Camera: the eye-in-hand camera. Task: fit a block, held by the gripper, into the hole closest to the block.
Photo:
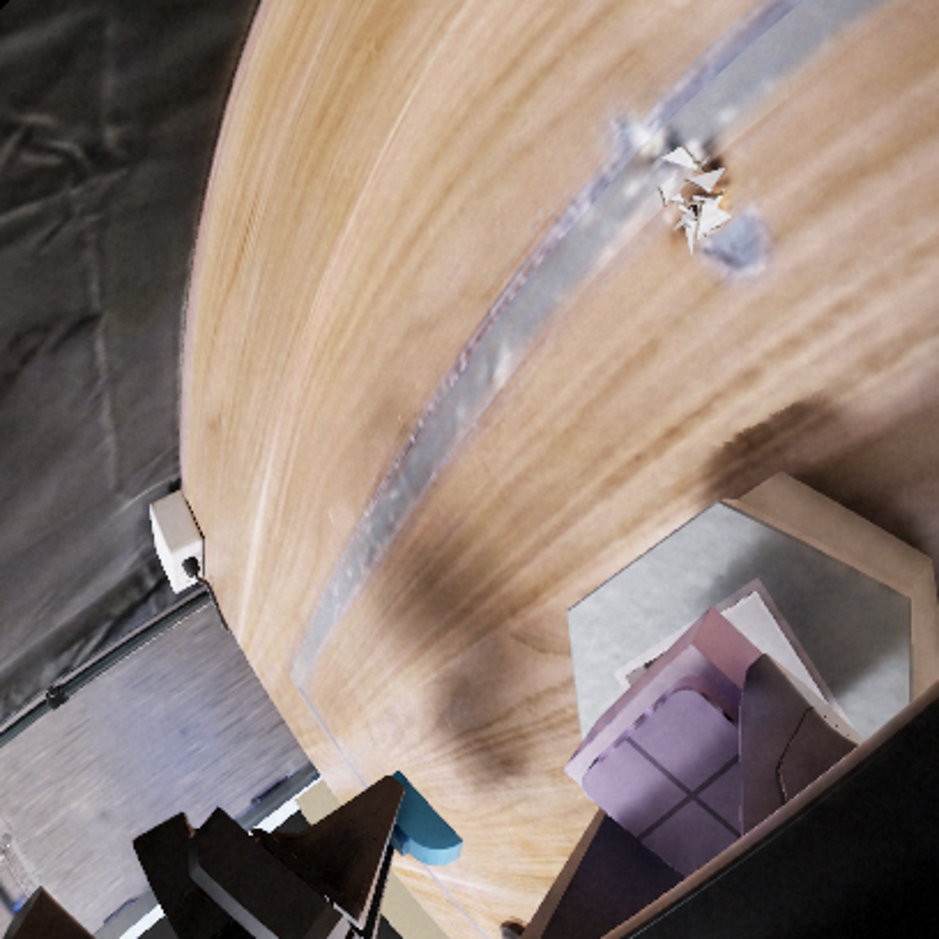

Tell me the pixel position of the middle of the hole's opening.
(732, 706)
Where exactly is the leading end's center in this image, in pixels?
(716, 724)
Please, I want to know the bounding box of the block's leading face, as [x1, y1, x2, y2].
[597, 604, 841, 825]
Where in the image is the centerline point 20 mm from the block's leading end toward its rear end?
(697, 782)
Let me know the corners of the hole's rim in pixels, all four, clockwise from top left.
(624, 676), (755, 590), (848, 737), (711, 809)
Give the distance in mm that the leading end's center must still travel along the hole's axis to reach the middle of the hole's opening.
15 mm
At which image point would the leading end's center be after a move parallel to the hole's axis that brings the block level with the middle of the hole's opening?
(738, 700)
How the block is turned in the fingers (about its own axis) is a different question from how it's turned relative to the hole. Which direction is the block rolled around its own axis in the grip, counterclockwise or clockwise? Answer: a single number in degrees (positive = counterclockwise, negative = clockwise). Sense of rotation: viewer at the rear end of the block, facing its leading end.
0
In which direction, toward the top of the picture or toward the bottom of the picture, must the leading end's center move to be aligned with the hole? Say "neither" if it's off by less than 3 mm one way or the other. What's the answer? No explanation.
neither
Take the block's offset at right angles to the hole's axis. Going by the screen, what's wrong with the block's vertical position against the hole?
It's high
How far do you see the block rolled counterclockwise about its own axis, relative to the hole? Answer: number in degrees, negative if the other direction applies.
11
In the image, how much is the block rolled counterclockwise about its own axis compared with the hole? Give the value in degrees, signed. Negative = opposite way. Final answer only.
11
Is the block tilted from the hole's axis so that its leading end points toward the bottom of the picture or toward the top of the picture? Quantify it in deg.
up, 8°
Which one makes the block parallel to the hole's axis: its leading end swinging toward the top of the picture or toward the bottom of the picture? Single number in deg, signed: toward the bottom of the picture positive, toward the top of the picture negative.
8
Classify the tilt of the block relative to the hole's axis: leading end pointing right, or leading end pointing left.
left
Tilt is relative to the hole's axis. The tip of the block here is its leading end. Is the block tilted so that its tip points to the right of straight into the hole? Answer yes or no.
no
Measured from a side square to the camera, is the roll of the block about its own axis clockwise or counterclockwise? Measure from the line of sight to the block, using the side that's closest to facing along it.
clockwise
